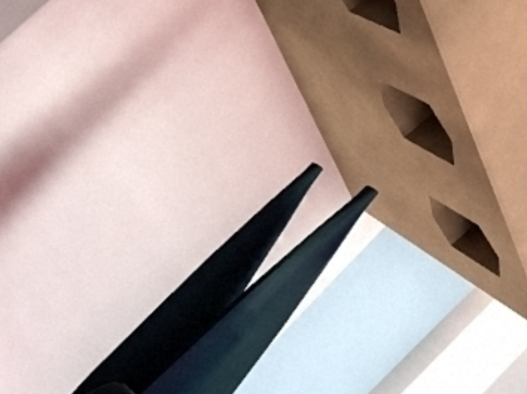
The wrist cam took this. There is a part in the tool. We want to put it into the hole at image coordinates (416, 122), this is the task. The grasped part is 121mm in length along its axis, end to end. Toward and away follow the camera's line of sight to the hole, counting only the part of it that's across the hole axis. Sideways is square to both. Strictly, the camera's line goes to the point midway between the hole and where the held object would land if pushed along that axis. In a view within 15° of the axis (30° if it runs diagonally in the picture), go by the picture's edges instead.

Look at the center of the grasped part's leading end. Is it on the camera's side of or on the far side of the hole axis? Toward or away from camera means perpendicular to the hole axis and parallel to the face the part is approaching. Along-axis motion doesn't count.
camera's side
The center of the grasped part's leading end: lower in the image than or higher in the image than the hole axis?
higher
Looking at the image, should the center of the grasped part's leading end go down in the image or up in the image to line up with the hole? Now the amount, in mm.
1 mm down
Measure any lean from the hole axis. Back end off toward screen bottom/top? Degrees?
Toward screen bottom, 8°
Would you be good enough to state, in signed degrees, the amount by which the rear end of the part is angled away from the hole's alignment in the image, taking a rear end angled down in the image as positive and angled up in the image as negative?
+8°
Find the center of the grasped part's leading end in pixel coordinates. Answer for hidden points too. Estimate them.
[345, 175]
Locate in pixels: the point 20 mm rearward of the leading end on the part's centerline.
[233, 304]
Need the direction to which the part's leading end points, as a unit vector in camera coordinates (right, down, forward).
[0.66, -0.68, 0.32]
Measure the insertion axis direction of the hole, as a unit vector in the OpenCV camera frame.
[0.76, -0.58, 0.30]
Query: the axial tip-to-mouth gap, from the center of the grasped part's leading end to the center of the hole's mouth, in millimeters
15
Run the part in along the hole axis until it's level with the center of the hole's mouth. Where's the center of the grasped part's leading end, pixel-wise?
[432, 100]
